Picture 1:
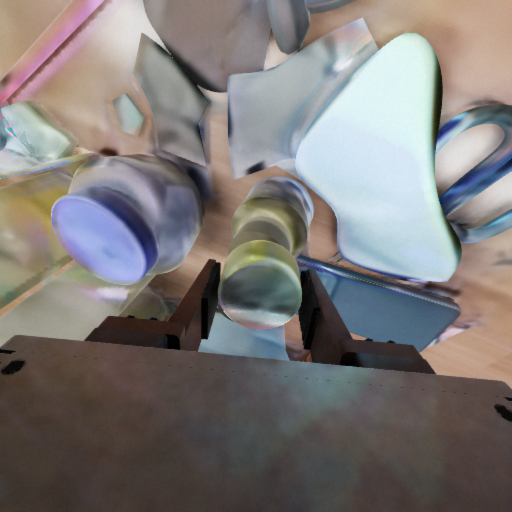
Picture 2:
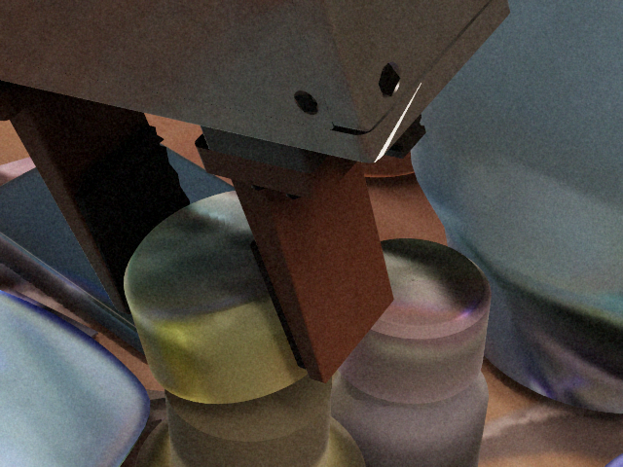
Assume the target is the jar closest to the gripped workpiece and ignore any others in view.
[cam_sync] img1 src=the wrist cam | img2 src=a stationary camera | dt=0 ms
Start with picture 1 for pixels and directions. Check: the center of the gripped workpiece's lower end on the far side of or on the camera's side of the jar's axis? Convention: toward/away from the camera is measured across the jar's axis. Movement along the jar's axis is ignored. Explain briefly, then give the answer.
Picture 1: leading end at (261, 275), jar at (256, 258)
Picture 2: leading end at (247, 327), jar at (248, 378)
Let g be the gap along the axis, d the offset away from picture 1's camera, and s the offset to the right in picture 1
s ≈ 6.7 mm
In picture 1 it looks 8.8 mm out along the axis: 0.63 g + 0.78 d - 0.03 s = 8.8
In picture 2 it looks 0.0 mm across the axis (right is positive): 0.79 d - 0.61 s = 0.0
Solving: g = 7.9 mm, d = 5.2 mm
=> far side
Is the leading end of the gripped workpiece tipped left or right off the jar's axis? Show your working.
Leading end at (261, 275)
20 mm back along its center line: (260, 296)
If it were straight, that would be at (252, 298)
The difference has a component of 6.3 px right
At about 1.83 px/mm, that's 6.3 / 1.83 = 3.4 mm
Its back end leans asin(3.4 / 20) = 10° that way, so its leading end points left
=> left
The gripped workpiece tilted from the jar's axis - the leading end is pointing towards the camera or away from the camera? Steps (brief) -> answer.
Leading end at (261, 275)
20 mm back along its center line: (260, 296)
If it were straight, that would be at (252, 298)
The difference has a component of 4.1 px towards the camera
At about 1.26 px/mm, that's 4.1 / 1.26 = 3.3 mm
Its back end leans asin(3.3 / 20) = 9° that way, so its leading end points away from the camera
=> away
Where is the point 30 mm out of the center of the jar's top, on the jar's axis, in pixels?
(242, 290)
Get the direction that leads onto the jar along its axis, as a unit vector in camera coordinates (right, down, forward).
[0.26, -0.56, 0.78]
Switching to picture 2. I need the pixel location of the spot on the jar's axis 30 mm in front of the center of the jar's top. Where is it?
(247, 275)
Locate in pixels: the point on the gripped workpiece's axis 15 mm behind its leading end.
(231, 276)
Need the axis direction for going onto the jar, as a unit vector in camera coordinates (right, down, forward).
[-0.02, 0.79, 0.61]
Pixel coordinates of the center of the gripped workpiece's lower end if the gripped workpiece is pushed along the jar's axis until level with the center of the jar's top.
(248, 353)
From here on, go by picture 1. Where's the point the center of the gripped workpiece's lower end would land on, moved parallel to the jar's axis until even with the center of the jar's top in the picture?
(264, 268)
